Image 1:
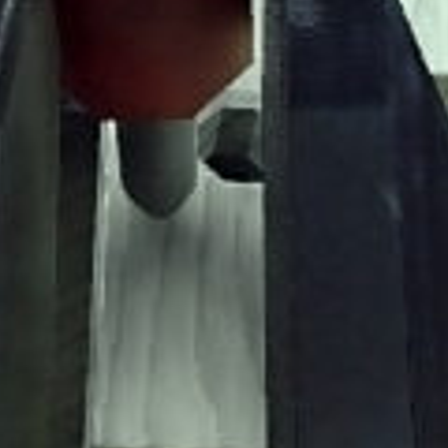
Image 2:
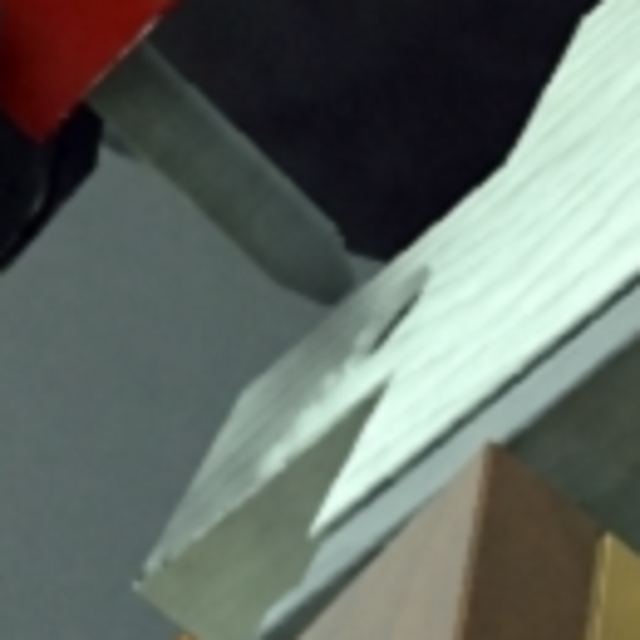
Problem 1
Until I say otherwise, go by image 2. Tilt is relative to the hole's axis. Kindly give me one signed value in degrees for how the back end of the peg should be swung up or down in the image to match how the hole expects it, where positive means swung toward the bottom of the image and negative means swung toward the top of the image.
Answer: +5°
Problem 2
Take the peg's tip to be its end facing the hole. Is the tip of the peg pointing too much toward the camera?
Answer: Yes
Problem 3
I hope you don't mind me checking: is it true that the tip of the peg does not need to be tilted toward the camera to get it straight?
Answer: Yes
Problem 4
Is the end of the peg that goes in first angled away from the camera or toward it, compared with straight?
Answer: toward
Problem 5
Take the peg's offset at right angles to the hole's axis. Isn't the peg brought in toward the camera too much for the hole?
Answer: No
